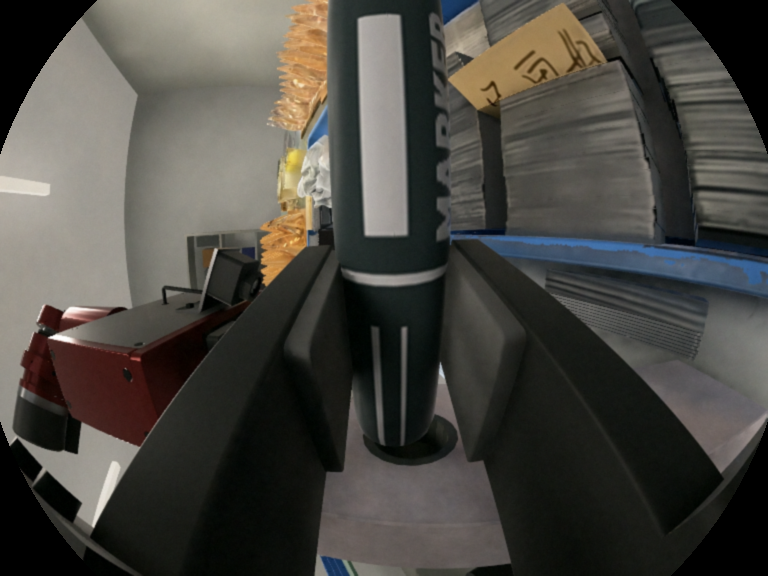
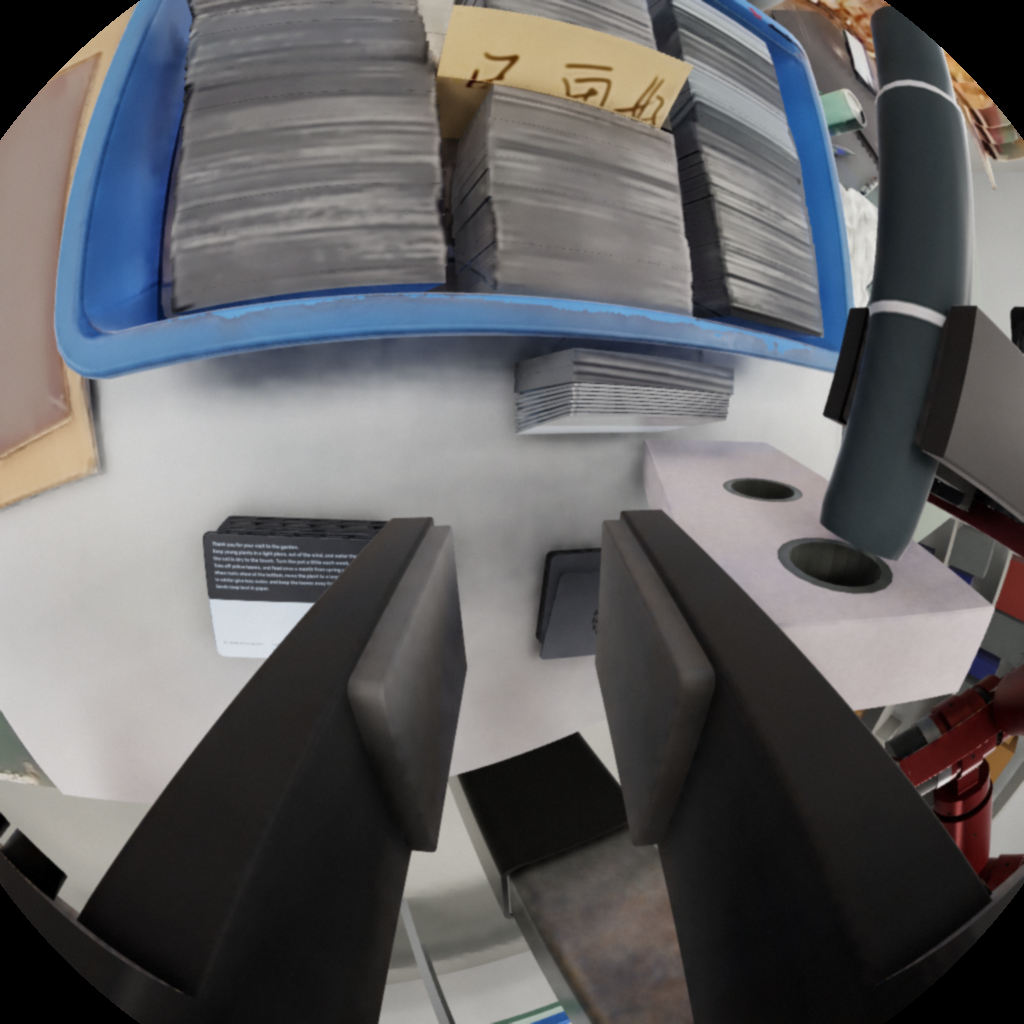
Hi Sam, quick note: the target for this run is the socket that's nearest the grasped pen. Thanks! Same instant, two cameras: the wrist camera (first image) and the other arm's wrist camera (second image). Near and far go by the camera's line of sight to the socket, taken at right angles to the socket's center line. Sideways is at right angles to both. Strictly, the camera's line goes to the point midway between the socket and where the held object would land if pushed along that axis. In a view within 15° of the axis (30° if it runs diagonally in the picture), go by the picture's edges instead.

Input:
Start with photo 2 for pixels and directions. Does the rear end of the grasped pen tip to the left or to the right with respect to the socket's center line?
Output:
Right

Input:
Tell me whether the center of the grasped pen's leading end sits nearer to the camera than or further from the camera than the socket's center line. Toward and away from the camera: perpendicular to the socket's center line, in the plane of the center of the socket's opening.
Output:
Nearer

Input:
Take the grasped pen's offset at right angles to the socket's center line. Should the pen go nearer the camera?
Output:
No

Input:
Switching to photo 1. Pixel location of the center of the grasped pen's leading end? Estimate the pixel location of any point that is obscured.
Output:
(394, 418)

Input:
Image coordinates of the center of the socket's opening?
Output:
(410, 434)

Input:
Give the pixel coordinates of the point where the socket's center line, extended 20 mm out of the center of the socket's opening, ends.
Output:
(411, 378)

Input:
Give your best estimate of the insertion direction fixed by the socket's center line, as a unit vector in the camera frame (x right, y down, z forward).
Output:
[0.02, 0.99, 0.12]

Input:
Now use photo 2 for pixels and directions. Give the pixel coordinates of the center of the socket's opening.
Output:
(835, 562)

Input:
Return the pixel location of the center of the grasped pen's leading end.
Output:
(860, 538)

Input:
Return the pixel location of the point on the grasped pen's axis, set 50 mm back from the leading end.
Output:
(919, 315)

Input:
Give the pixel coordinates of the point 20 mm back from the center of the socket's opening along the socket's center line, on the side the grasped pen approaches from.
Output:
(851, 476)

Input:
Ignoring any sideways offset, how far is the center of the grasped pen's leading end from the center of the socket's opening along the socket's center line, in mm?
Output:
8 mm

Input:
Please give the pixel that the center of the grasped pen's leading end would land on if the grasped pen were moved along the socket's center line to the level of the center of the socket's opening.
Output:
(852, 571)

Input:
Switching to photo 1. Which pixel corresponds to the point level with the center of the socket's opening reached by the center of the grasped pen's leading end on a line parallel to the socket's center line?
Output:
(395, 438)
